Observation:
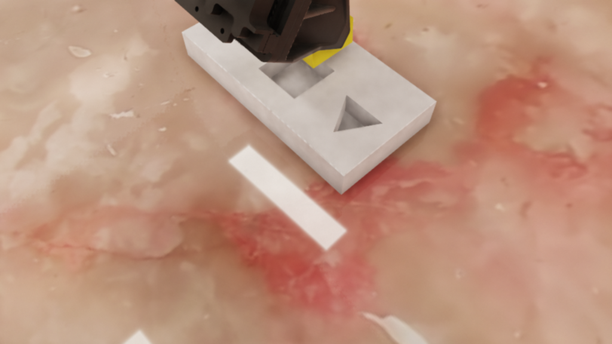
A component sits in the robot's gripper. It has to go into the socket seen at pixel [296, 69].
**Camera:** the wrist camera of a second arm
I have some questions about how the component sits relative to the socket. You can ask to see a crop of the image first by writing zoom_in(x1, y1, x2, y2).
zoom_in(240, 0, 430, 190)
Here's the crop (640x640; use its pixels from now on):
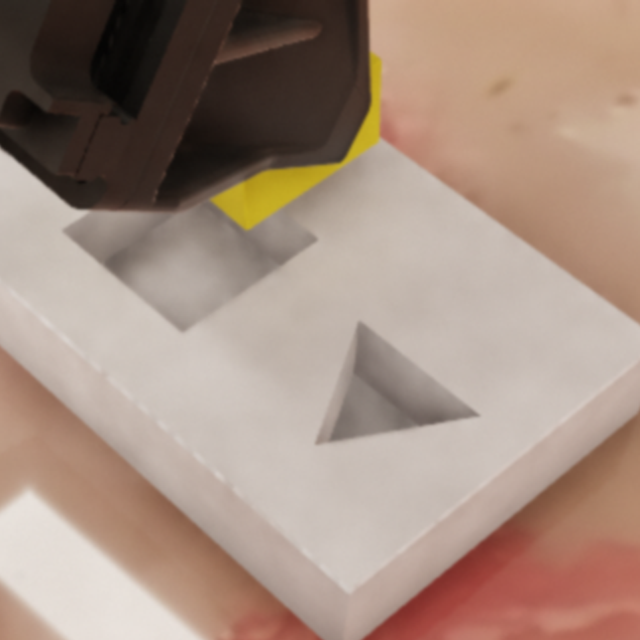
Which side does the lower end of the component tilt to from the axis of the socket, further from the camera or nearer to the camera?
further
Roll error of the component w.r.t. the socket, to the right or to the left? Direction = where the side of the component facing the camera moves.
left
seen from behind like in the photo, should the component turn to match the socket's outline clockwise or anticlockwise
anticlockwise
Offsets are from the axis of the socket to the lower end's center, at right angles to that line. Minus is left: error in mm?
12.1 mm
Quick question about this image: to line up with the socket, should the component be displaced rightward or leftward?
It should be displaced leftward.
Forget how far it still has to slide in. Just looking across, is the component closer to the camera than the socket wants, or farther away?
farther away
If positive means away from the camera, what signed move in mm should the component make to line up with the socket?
-15.5 mm
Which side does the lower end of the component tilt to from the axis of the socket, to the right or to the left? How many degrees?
4° right
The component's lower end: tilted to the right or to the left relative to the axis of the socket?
right
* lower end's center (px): [256, 139]
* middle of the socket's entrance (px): [189, 234]
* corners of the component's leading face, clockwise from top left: [135, 137], [266, 54], [380, 141], [246, 231]
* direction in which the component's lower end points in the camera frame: [0.06, 0.51, 0.86]
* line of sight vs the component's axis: 46°
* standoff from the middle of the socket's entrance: 8.7 mm
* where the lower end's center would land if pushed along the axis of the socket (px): [255, 175]
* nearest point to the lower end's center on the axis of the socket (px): [189, 199]
